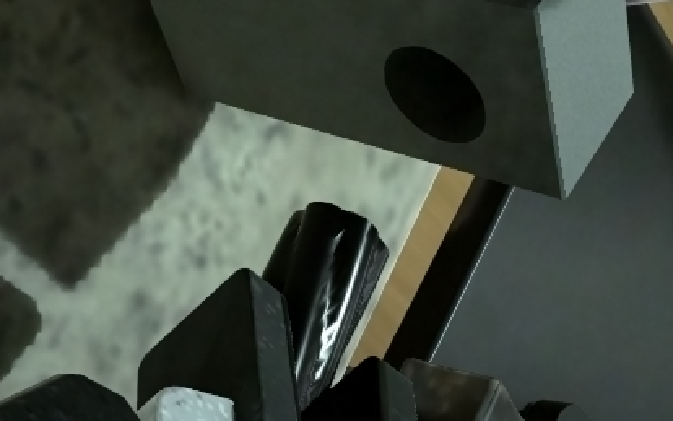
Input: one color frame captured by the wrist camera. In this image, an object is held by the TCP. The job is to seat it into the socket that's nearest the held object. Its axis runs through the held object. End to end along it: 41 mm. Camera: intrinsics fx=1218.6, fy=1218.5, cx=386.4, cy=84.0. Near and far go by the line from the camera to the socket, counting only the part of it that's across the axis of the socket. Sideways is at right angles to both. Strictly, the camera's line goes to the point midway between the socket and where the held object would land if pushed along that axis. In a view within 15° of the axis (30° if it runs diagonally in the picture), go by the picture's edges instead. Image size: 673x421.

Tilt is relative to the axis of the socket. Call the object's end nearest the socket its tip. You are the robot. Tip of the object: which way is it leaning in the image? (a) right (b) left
b
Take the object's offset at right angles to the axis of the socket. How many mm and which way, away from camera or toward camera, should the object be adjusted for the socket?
12.6 mm toward the camera.
